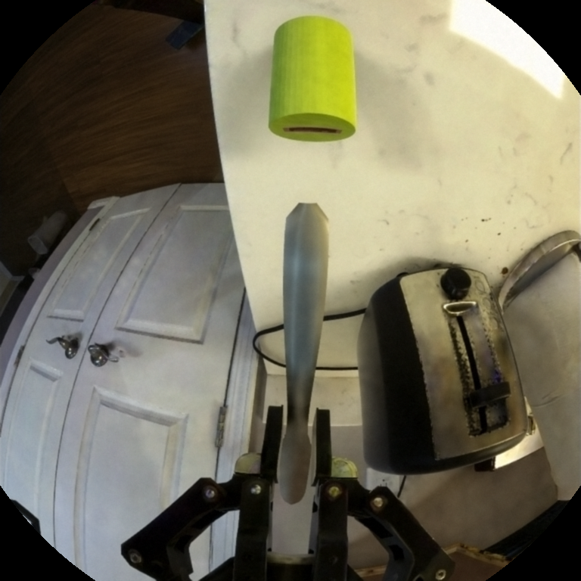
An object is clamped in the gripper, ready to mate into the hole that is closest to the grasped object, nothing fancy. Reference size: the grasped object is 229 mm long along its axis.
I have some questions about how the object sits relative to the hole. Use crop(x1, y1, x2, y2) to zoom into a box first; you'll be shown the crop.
crop(170, 40, 510, 380)
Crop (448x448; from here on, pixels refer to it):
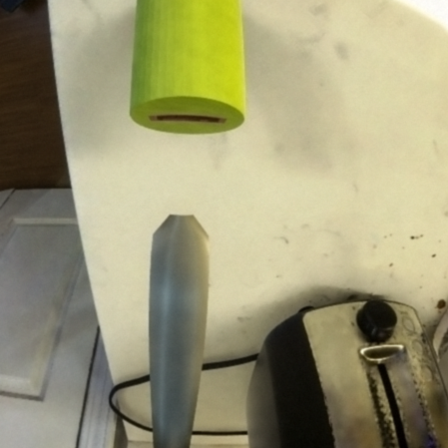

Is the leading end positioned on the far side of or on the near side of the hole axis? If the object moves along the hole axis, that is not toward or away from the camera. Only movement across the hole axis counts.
near side

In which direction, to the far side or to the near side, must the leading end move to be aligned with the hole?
far side

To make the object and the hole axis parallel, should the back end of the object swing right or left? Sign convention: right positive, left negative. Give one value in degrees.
0

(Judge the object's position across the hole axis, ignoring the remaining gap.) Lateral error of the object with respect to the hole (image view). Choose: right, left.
Left

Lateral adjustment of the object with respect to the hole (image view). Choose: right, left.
Right
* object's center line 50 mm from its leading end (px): [175, 377]
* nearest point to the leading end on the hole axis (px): [184, 215]
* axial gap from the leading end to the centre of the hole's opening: 30.3 mm
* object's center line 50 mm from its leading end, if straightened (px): [174, 376]
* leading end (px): [181, 214]
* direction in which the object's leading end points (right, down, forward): [0.02, -0.96, -0.29]

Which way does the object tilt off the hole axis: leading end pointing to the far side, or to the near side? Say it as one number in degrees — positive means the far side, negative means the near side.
+1

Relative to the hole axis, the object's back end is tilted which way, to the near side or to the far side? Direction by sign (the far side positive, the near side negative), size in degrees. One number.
-1
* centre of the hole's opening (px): [187, 118]
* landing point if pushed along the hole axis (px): [184, 115]
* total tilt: 1°
